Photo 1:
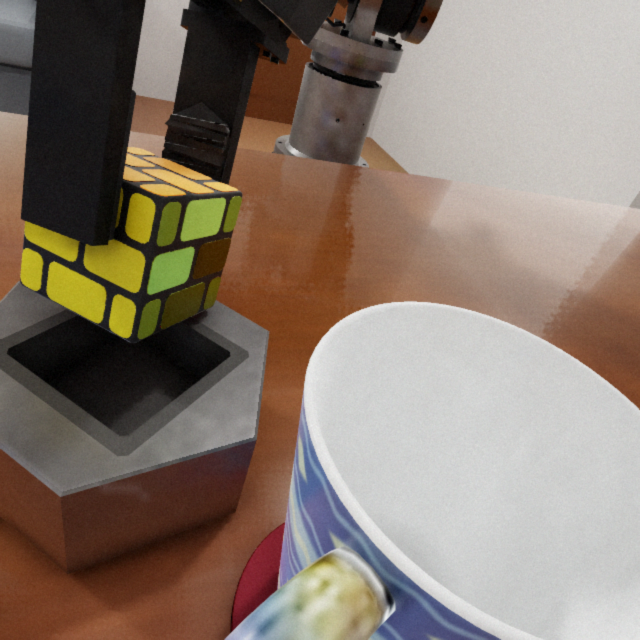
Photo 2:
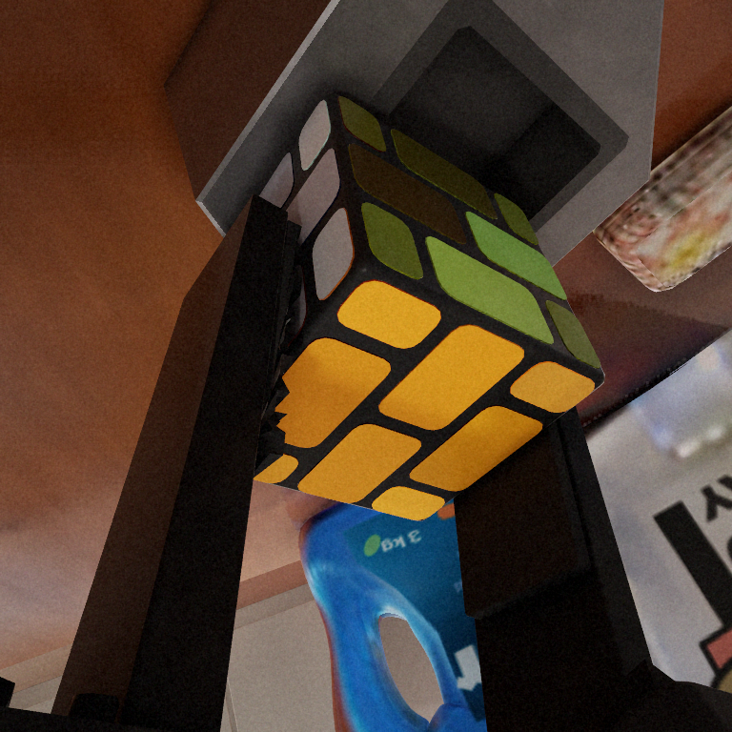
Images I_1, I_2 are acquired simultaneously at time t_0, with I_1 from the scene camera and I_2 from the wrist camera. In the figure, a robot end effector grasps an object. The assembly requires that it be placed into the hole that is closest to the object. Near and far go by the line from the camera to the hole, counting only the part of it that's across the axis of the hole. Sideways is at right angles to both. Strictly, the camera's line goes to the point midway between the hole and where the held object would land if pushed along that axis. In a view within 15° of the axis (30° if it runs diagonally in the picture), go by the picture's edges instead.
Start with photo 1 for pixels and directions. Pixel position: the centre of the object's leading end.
(125, 297)
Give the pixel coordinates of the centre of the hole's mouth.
(127, 352)
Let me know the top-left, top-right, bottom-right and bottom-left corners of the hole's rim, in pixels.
(2, 351), (130, 290), (233, 354), (123, 439)
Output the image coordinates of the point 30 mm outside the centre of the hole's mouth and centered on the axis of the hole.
(130, 287)
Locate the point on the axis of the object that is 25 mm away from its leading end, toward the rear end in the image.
(135, 239)
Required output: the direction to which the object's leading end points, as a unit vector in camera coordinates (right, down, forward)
[-0.32, 0.87, 0.38]
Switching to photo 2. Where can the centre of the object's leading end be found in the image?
(362, 243)
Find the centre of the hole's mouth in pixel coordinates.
(454, 190)
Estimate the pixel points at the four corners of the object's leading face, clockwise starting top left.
(328, 83), (525, 207), (386, 352), (203, 278)
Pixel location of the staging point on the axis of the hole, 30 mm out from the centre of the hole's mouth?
(510, 276)
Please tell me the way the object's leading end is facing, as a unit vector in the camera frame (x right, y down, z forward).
[-0.13, -0.73, 0.67]
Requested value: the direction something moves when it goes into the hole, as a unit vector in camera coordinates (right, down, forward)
[-0.32, -0.76, 0.56]
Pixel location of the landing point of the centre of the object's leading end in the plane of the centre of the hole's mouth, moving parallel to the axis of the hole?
(353, 223)
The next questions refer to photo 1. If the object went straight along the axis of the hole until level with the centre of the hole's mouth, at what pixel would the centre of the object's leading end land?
(124, 310)
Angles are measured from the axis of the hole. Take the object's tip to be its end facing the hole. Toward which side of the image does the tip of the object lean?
Left
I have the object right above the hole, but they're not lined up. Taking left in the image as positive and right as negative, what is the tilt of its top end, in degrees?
-7°
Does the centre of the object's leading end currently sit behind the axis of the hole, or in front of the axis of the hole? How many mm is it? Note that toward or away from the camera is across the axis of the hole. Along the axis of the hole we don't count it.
Behind, 25.3 mm
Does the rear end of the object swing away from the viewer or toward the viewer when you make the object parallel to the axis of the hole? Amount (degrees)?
Toward, 11°
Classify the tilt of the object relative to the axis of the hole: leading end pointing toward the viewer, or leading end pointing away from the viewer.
Toward
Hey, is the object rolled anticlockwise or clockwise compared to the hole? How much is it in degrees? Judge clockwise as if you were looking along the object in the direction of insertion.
Anticlockwise, 5°
